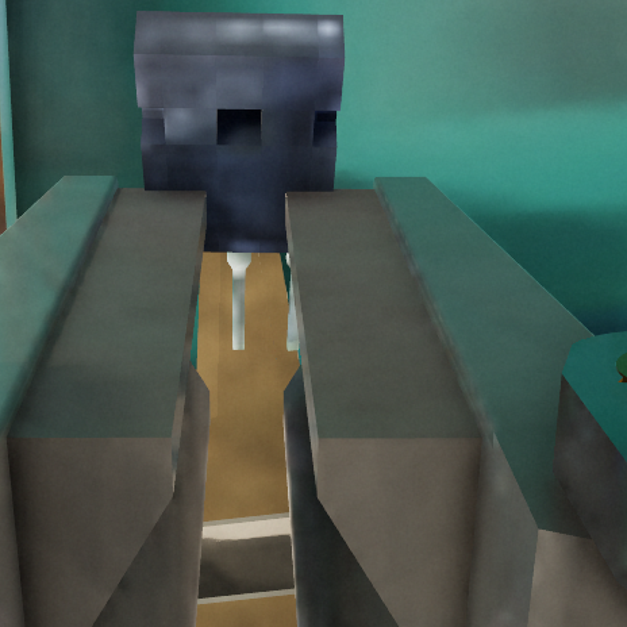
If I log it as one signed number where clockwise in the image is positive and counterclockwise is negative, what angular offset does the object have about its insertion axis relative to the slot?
4°
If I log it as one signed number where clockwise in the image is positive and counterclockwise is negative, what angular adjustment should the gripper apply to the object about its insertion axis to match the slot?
-4°
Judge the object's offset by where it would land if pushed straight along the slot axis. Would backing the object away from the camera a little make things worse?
Yes
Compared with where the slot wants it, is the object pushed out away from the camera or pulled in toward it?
Pushed out
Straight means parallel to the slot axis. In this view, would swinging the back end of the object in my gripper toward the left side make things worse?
No
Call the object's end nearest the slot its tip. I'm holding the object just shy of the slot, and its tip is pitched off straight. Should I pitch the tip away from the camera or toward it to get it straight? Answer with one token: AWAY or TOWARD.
TOWARD
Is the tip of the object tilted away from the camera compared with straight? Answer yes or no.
yes
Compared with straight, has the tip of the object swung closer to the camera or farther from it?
farther
